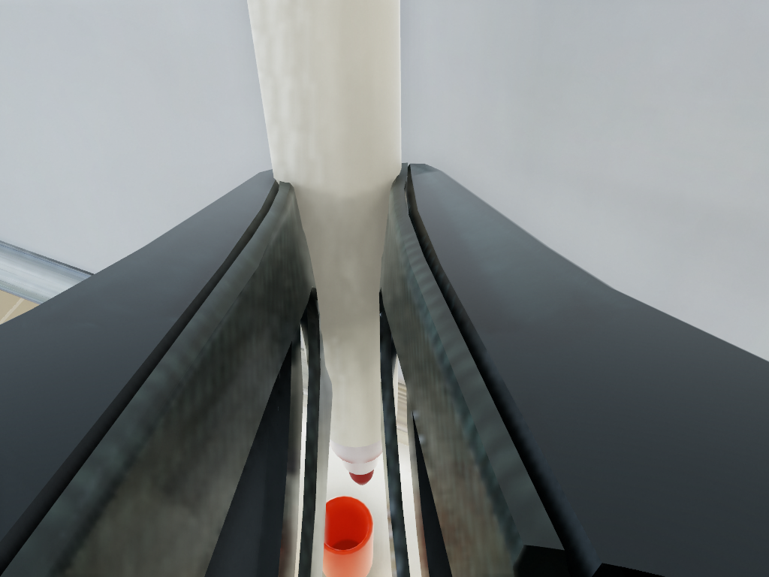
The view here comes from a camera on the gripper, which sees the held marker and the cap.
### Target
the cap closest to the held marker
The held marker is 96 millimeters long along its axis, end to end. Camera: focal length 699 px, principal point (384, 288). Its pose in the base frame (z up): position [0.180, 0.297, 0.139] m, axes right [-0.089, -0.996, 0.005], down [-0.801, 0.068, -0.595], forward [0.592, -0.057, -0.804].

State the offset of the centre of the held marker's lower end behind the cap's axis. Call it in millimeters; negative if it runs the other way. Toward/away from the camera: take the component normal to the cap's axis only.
-0.5

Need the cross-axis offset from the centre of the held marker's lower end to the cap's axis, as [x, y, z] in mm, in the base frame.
[0.4, 3.7, 0.0]

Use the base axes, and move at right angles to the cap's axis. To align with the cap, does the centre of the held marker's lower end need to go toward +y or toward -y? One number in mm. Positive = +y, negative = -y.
+3.7

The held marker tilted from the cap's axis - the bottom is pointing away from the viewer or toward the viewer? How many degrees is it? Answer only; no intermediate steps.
5° toward

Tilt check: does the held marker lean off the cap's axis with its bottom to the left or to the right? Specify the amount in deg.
0°

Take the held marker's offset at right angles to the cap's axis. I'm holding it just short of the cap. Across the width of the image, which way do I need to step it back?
To the left.

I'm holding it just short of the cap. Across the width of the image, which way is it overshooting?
To the right.

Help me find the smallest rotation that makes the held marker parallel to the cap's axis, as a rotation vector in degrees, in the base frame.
[1, -5, 0]
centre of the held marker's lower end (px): (362, 480)
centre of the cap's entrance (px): (343, 523)
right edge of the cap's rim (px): (368, 521)
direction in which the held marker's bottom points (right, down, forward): [0.01, 0.66, 0.75]
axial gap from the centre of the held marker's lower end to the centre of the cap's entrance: 20.7 mm
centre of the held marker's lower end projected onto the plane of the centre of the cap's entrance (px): (364, 524)
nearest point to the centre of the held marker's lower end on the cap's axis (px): (337, 480)
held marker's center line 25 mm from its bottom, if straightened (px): (358, 406)
